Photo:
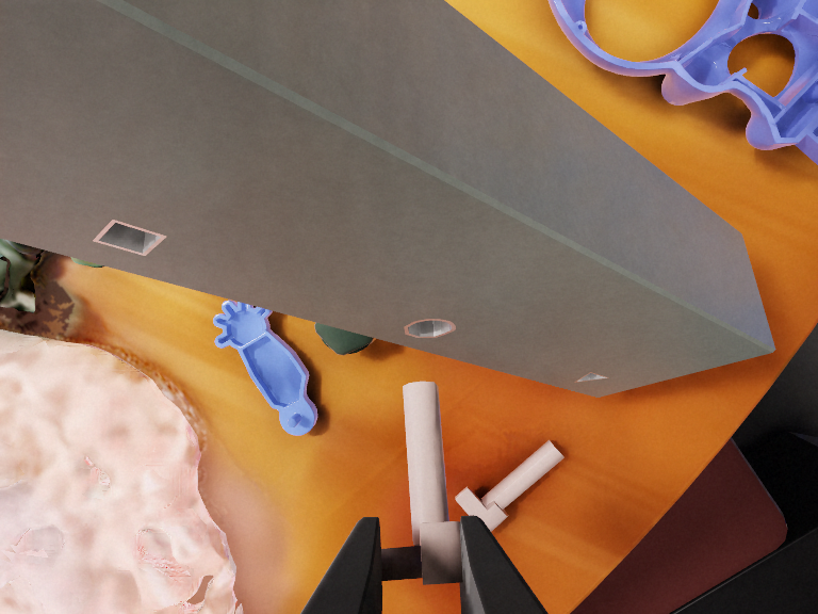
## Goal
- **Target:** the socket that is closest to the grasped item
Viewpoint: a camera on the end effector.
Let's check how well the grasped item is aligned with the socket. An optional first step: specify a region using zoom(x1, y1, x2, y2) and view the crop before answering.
zoom(280, 270, 580, 570)
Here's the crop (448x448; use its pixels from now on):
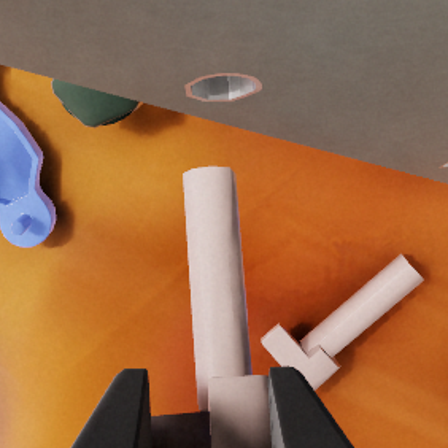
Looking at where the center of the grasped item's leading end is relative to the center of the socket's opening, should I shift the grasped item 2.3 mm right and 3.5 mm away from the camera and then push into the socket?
Not yet. That move goes the wrong way. Shift the grasped item 2.3 mm right and 3.5 mm toward the camera. Then push it straight in.
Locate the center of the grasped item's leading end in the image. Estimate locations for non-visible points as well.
(208, 173)
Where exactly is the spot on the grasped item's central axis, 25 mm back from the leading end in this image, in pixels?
(224, 393)
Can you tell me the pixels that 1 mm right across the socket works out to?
8.3
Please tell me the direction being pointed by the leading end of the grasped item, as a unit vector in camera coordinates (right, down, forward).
[-0.06, -0.92, 0.39]
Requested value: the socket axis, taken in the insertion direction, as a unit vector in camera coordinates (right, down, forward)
[-0.05, -0.92, 0.39]
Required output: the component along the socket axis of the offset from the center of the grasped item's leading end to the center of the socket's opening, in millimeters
9.5 mm
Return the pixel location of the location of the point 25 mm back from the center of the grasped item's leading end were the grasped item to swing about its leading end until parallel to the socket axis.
(222, 394)
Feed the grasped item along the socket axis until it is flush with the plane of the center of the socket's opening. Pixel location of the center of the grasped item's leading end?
(204, 99)
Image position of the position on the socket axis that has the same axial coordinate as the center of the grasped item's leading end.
(227, 164)
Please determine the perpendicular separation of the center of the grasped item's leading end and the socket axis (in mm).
4.2 mm
